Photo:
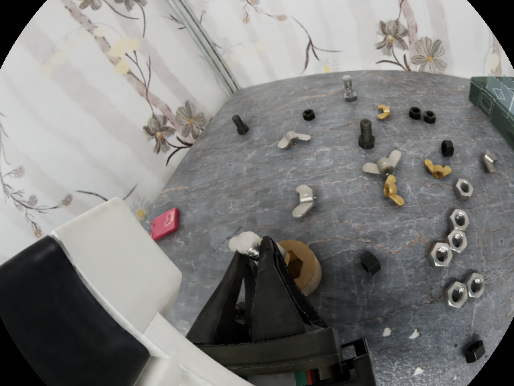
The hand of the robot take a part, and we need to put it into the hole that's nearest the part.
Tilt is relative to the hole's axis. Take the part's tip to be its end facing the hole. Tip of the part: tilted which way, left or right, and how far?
4° to the right
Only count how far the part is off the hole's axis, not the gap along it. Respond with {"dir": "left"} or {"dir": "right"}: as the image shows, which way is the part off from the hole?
{"dir": "left"}
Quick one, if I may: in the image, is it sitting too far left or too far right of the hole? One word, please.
left
